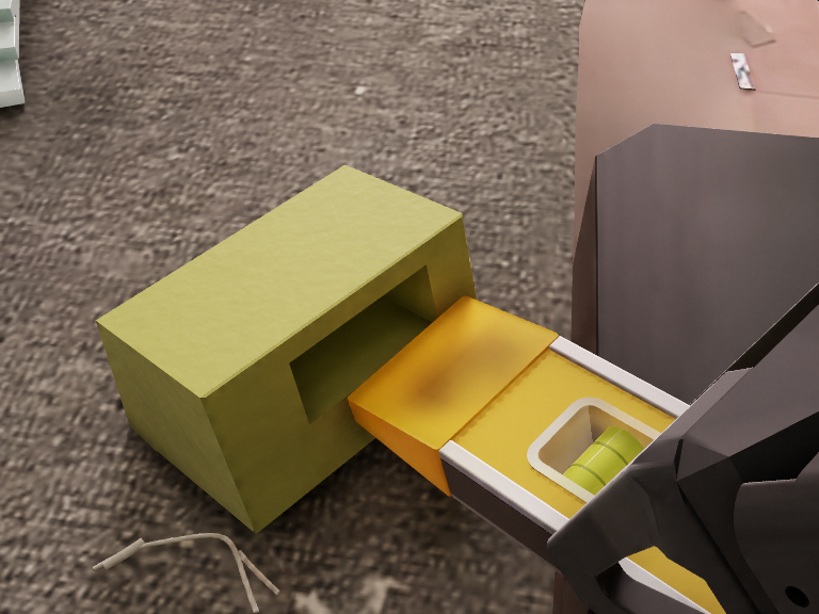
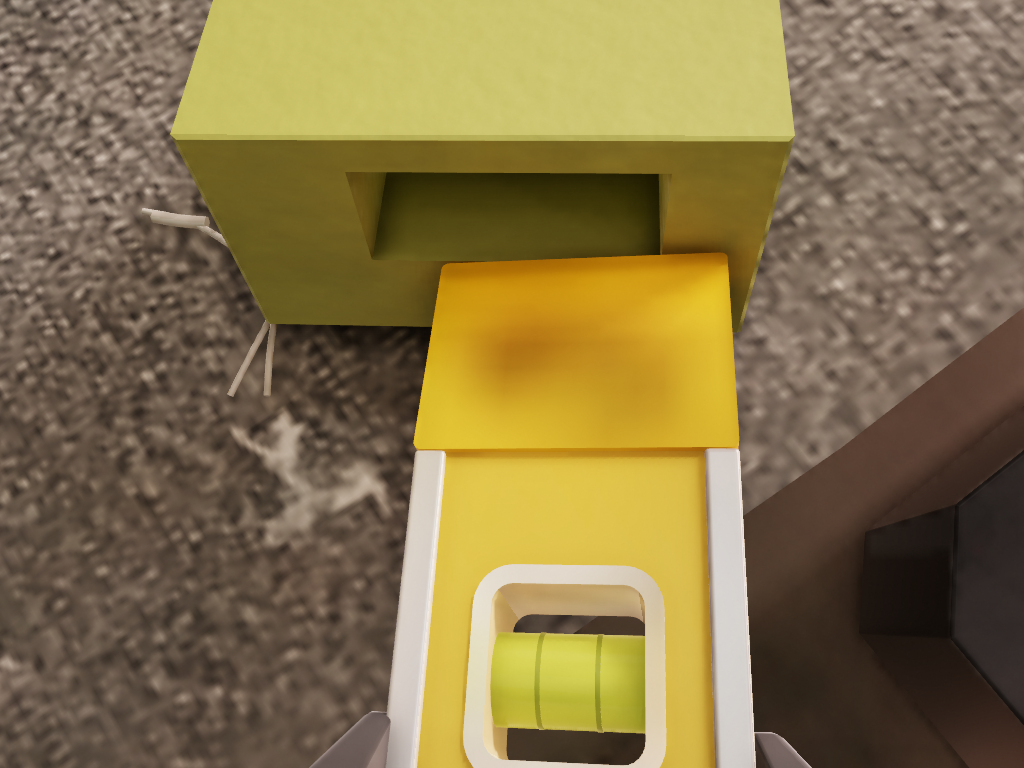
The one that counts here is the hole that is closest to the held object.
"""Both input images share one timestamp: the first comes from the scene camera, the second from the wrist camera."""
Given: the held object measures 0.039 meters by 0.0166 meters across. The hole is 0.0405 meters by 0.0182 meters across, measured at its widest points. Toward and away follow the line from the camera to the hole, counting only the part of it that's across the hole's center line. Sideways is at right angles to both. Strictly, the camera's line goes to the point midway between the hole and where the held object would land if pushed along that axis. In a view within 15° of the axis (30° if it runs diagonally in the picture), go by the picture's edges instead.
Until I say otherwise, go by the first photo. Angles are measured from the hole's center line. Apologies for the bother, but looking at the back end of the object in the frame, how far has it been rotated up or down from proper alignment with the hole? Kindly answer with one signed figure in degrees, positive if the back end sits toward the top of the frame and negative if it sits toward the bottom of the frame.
-2°
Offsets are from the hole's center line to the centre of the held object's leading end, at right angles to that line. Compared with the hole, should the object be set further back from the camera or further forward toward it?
Further forward
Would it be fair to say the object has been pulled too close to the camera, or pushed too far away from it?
pushed
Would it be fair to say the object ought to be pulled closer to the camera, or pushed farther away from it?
pulled
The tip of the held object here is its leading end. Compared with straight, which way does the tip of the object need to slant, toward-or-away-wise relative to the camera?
Away from the camera
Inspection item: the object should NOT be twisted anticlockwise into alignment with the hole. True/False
True
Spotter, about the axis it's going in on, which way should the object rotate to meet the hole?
Clockwise
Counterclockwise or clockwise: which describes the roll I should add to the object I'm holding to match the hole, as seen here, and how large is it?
Clockwise, 5°.
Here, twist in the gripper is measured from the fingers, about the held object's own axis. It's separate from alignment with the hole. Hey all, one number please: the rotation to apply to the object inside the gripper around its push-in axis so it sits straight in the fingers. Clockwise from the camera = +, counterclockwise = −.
6°
